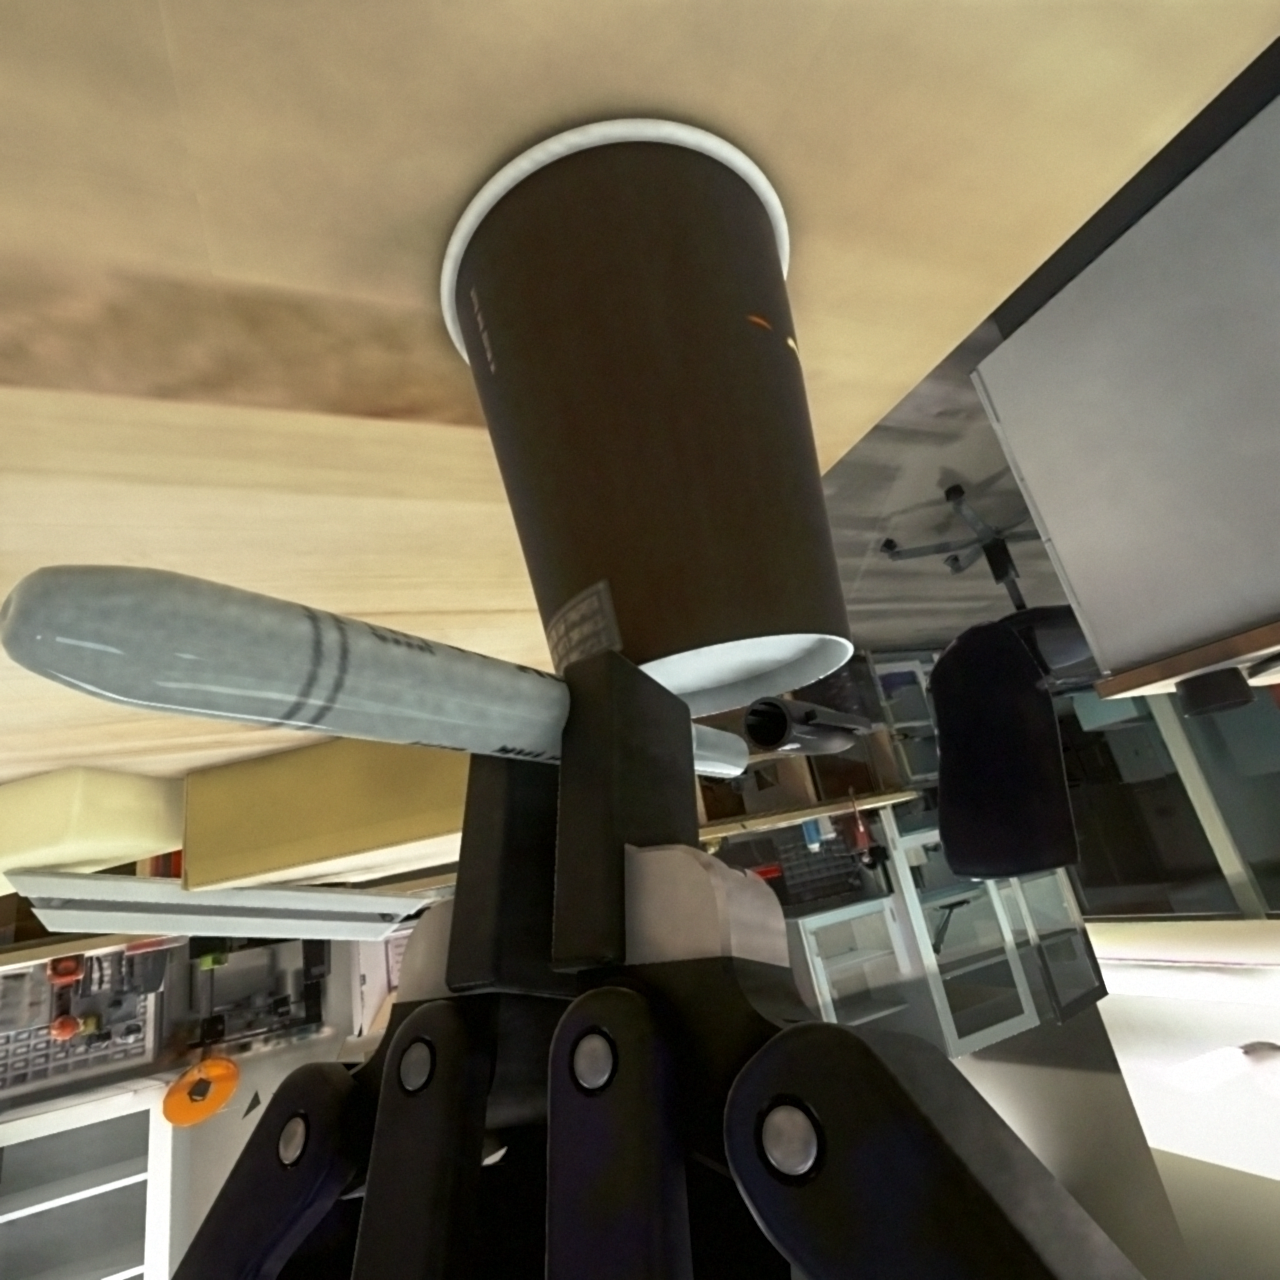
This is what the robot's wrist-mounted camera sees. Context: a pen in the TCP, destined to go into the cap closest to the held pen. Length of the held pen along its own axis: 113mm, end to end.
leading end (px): (728, 755)
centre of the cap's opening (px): (766, 723)
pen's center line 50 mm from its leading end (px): (582, 726)
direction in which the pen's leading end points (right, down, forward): [0.52, 0.22, 0.82]
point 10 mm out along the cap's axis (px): (745, 721)
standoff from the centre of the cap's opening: 20.7 mm
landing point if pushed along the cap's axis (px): (775, 757)
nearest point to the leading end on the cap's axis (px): (719, 717)
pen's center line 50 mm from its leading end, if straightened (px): (552, 746)
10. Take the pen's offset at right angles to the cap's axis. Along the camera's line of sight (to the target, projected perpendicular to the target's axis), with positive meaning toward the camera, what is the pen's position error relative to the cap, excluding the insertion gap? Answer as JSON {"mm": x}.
{"mm": 2.7}
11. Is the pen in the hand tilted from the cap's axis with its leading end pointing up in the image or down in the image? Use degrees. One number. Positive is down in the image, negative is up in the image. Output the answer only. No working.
4
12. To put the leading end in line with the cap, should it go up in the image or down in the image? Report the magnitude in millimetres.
up, 7.4 mm
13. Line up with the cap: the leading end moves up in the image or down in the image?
up
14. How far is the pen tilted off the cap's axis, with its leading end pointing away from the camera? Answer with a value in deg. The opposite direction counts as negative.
6
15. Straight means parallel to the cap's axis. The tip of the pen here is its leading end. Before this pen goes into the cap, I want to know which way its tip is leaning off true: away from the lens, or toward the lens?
Away from the lens
